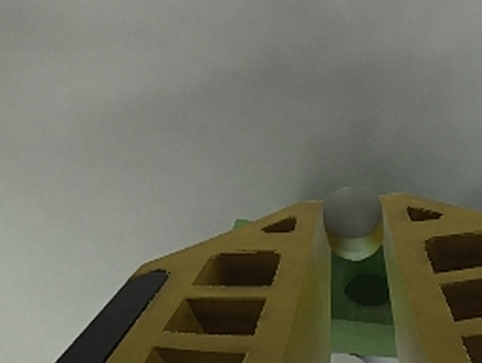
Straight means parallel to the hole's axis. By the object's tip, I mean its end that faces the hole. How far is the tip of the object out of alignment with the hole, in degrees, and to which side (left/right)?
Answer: 3 degrees, right
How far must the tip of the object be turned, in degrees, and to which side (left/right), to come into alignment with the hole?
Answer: 3 degrees, left
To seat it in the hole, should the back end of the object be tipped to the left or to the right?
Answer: right
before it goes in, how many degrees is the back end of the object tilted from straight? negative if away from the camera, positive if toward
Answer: +2°
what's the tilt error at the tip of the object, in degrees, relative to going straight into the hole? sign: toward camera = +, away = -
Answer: -2°
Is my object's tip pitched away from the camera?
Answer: Yes.
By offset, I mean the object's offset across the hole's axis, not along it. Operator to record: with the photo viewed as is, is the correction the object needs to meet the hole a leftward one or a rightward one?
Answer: Rightward
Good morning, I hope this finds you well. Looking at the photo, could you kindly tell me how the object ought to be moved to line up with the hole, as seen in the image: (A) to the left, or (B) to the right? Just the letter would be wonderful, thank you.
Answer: B
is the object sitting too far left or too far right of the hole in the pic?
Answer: too far left
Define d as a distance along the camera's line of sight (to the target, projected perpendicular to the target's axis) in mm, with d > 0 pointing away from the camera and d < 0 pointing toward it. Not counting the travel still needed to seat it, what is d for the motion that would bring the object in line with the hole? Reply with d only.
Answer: -3.0
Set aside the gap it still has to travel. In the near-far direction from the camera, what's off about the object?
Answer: It's too far from the camera.
